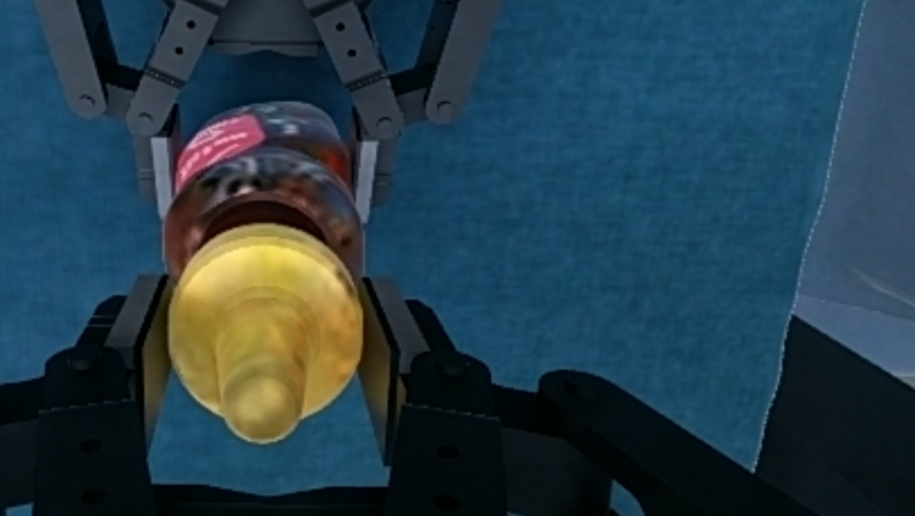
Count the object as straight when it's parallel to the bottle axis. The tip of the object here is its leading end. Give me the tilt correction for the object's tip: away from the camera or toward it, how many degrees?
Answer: Toward the camera, 7°

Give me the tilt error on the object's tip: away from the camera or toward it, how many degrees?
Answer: Away from the camera, 7°

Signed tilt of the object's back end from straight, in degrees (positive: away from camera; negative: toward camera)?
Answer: -7°
